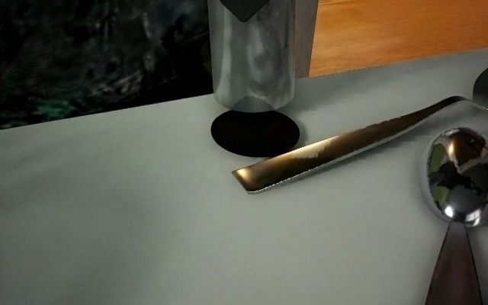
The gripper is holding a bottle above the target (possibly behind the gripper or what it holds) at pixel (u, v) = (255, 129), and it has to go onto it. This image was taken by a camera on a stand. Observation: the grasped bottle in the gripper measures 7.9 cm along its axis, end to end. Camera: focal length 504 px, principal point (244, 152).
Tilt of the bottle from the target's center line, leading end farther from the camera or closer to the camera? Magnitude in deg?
1° closer
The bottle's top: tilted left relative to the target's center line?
yes
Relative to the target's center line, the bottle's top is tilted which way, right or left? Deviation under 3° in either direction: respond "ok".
left
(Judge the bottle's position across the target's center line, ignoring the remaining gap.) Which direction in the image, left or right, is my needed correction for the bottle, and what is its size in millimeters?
Right, 2 mm
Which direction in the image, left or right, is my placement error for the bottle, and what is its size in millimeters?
Left, 2 mm
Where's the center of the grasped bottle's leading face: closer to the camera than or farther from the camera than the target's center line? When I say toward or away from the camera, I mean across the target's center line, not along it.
farther
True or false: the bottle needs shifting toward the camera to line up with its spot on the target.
True
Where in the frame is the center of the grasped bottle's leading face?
(253, 93)
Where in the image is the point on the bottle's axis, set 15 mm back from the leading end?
(253, 58)
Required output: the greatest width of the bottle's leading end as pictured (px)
80
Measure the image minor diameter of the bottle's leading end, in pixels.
36
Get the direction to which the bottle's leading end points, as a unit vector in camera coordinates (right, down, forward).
[0.02, 0.84, 0.55]
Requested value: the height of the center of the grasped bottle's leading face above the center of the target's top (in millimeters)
3
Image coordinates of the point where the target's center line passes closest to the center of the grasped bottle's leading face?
(255, 121)
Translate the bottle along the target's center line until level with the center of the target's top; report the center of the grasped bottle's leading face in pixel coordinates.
(253, 100)
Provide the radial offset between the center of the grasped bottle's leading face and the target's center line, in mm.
22
